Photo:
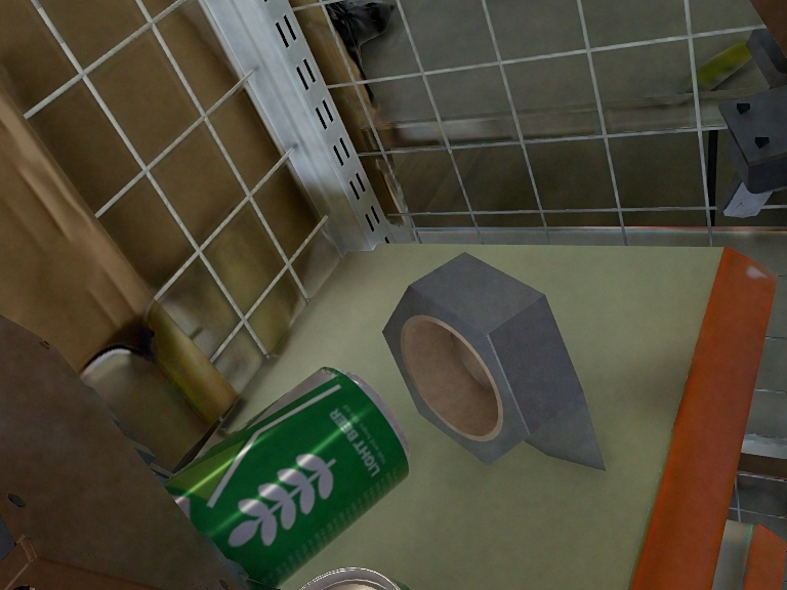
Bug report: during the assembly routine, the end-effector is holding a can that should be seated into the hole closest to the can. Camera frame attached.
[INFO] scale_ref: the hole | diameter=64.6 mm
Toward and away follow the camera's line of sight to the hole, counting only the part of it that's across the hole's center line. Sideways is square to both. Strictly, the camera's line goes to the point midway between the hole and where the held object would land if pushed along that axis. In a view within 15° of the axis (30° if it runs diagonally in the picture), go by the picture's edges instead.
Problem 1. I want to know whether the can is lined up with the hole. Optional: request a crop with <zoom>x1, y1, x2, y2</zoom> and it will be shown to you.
<zoom>120, 110, 600, 590</zoom>
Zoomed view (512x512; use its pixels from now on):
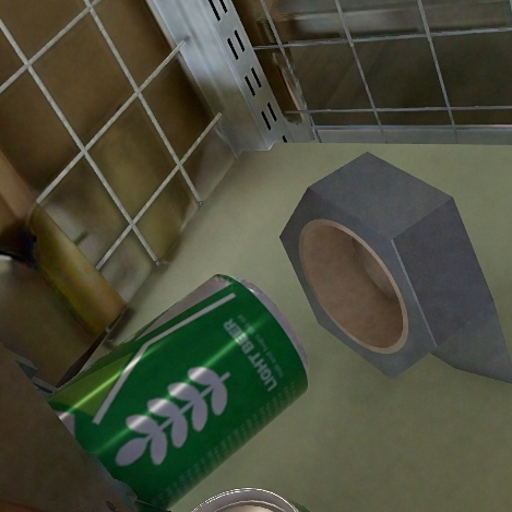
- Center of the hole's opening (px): (350, 287)
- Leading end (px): (269, 325)
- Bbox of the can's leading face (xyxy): [231, 275, 310, 374]
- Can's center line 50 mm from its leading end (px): (176, 399)
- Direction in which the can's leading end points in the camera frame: [0.74, -0.53, 0.41]
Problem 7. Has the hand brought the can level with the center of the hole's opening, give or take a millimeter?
No
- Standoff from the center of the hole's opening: 44.2 mm
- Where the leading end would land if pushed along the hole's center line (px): (343, 274)
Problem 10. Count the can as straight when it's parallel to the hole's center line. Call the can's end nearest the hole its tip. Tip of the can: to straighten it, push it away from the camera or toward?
Away
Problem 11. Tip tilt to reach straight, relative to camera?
5° away from the camera.
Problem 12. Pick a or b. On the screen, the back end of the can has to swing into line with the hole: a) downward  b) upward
b
